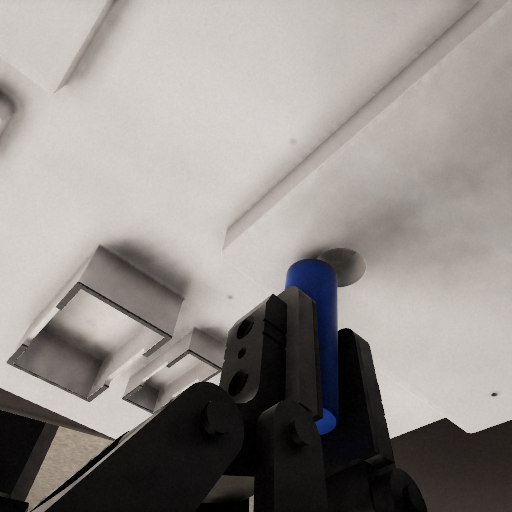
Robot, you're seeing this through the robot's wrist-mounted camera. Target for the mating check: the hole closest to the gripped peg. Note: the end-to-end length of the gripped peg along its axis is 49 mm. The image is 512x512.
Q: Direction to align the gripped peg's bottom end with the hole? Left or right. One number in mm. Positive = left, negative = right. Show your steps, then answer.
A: Leading end at [311, 276], hole at [339, 268]
Gap along the axis ≈ 4.1 mm
Pushed straight in, it lands at [311, 268]
Its miss has a component of 28.0 px left
Scale that way ≈ 3.1 px/mm
Offset = 28.0 / 3.1 = 9.0 mm
Answer: -9.0

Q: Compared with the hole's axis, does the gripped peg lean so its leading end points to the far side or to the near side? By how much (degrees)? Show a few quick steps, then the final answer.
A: If it were straight, the gripped peg would be seen about 42° from end-on
It's seen about 43° from end-on
Its rear end leans 43 - 42 = 1° to the far side, so its leading end points to the near side
Answer: 1 degree to the near side

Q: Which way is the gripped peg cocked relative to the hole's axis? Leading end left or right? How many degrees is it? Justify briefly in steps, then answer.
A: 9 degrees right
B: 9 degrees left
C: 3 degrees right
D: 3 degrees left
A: Leading end at [311, 276]
10 mm back along its center line: [310, 299]
If it were straight, that would be at [312, 299]
The difference has a component of 2.1 px left
At about 3.33 px/mm, that's 2.1 / 3.33 = 0.6 mm
Its rear end leans asin(0.6 / 10) = 3° that way, so its leading end points right
Answer: C

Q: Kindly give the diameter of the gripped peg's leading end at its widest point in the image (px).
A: 51

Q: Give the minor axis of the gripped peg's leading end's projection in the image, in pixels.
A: 37

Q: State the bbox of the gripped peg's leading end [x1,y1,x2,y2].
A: [286, 257, 337, 294]

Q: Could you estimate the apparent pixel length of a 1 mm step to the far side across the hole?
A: 2.3

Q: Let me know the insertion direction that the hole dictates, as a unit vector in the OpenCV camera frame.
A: [0.08, -0.64, 0.77]
